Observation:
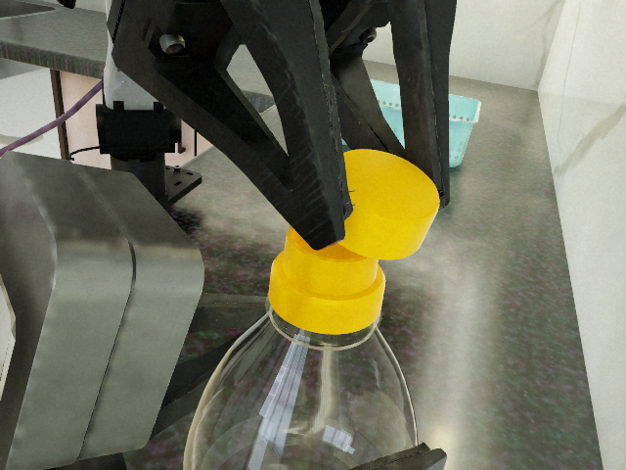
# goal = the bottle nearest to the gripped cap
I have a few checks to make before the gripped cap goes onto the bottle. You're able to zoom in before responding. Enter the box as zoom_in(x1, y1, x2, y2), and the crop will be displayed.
zoom_in(240, 70, 490, 320)
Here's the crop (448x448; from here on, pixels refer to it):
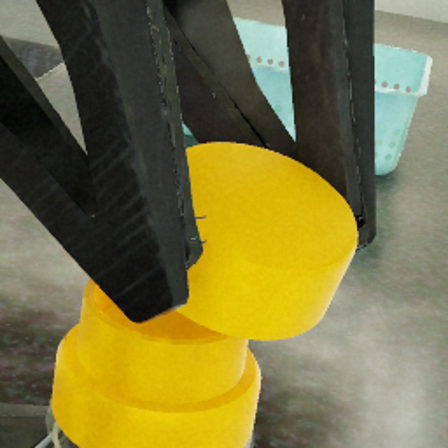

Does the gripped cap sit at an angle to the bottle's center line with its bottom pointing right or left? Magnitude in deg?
left, 9 degrees

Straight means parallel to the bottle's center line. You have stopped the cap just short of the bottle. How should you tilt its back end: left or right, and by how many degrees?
Left, 9°

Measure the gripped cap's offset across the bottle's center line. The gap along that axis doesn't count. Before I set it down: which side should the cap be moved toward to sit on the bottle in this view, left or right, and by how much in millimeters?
Left, 8.7 millimeters

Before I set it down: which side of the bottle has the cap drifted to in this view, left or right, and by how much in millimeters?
Right, 8.7 millimeters

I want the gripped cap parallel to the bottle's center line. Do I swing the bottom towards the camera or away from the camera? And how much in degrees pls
towards, 11 degrees

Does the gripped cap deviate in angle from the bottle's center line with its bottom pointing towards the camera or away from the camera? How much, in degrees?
away, 11 degrees

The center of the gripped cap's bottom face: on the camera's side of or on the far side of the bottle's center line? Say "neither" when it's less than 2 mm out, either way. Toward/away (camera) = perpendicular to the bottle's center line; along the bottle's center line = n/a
neither

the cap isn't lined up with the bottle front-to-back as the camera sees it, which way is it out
back, away from the camera

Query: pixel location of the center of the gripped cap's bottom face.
x=233, y=269

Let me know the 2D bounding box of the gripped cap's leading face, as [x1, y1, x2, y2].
[136, 205, 328, 341]

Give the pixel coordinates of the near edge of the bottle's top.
x=158, y=340

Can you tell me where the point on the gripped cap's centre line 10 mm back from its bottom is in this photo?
x=255, y=215

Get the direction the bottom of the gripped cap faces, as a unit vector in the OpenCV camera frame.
[-0.24, 0.72, 0.65]

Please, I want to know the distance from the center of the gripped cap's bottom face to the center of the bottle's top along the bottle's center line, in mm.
5.4 mm

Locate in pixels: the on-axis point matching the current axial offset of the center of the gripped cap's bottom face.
x=173, y=264

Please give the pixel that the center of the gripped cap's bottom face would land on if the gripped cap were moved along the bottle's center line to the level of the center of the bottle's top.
x=227, y=301
